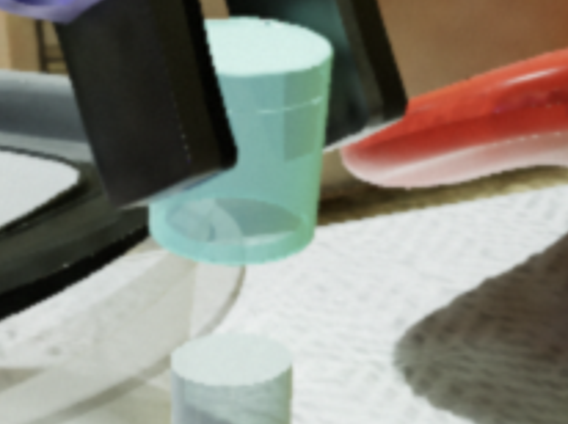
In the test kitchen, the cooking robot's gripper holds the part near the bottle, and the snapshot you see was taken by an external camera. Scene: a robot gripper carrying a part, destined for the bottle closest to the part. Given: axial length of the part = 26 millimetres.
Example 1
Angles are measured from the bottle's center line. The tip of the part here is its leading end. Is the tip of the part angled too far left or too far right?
Too far left
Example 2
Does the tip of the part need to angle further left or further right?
Further right
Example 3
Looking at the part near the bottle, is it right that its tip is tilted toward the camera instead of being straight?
No
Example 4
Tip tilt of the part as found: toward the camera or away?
As found, the tip is tilted 6° away from the camera.
